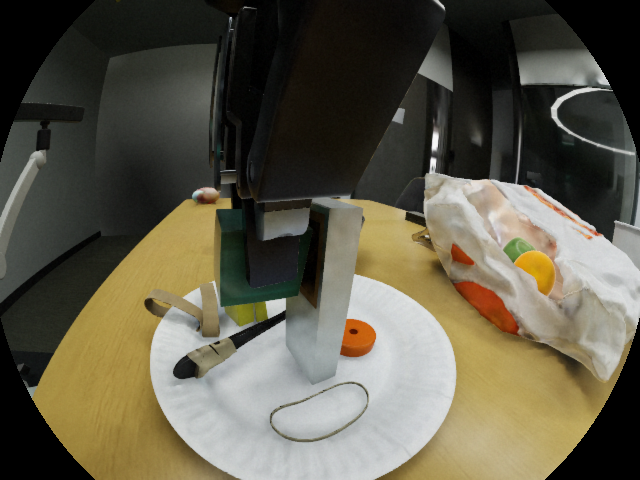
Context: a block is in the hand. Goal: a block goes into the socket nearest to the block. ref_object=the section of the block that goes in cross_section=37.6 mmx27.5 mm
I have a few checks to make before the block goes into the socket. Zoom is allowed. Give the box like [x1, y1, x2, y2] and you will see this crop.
[190, 150, 370, 330]
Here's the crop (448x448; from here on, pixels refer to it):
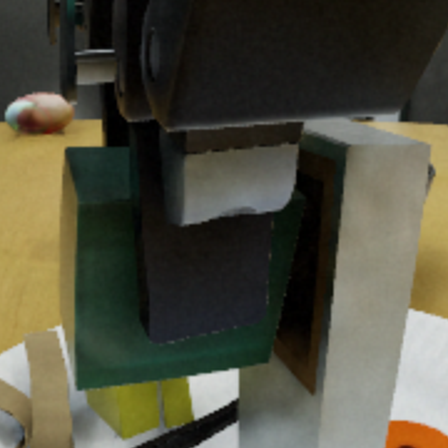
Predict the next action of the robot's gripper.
Swing the block's tail end 3° toward the bottom of the picture and 3° further from the camera, pivoting on its leading end. Turn it 10° anticlockwise, as seen from its tail end. Shift the block 1 mm toward the bottom of the picture and 3 mm nearer to the camera. Then slide it straight in.
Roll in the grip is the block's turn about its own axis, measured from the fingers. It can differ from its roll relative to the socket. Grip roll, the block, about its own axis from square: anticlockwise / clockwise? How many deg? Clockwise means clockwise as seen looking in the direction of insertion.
clockwise, 2°
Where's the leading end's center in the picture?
[261, 252]
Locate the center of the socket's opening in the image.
[282, 256]
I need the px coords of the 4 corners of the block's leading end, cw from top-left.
[251, 144], [312, 198], [273, 363], [225, 291]
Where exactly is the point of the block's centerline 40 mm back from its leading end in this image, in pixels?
[65, 264]
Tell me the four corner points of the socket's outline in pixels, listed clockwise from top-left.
[259, 151], [324, 183], [308, 371], [251, 310]
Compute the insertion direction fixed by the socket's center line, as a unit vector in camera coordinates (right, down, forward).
[0.86, -0.08, 0.50]
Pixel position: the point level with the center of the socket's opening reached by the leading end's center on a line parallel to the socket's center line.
[275, 250]
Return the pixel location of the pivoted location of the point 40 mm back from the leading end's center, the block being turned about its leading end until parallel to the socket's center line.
[65, 274]
